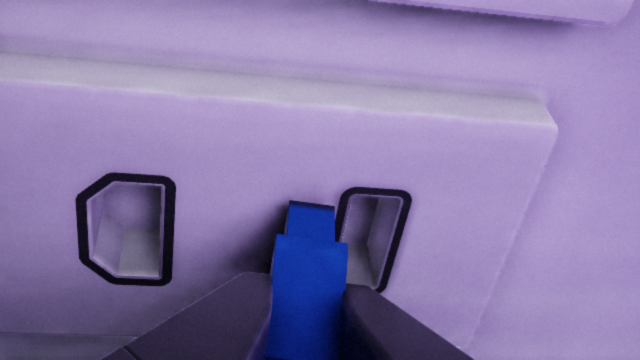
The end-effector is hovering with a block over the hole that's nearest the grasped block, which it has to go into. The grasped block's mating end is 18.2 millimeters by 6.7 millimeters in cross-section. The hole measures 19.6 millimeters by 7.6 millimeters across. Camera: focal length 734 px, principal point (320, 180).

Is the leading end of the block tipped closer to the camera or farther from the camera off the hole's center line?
farther

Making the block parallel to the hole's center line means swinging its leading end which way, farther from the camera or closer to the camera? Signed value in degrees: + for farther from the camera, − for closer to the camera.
-2.6

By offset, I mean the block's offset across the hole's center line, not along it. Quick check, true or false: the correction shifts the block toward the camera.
False

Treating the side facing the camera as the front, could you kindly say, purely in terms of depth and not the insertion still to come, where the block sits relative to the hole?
In front of it

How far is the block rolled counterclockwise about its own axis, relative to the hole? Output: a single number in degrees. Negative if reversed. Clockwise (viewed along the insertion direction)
-0.3

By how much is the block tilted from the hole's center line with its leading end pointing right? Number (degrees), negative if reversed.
5.6

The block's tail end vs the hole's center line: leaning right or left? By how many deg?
left, 5.6°

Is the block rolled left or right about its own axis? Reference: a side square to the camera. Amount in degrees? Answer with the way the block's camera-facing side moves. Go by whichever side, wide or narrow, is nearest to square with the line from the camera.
right, 6.4°

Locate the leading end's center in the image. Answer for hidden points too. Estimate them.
(303, 249)

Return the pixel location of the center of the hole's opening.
(364, 244)

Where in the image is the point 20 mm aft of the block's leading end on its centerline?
(298, 351)

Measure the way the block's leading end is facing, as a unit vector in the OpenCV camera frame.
[0.01, -0.59, 0.81]

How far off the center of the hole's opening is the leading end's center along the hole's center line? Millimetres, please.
3 mm

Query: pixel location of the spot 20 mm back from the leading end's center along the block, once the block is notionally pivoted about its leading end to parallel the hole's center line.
(313, 353)

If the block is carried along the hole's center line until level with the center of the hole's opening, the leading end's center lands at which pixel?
(301, 236)

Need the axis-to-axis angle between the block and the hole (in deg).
6.2°
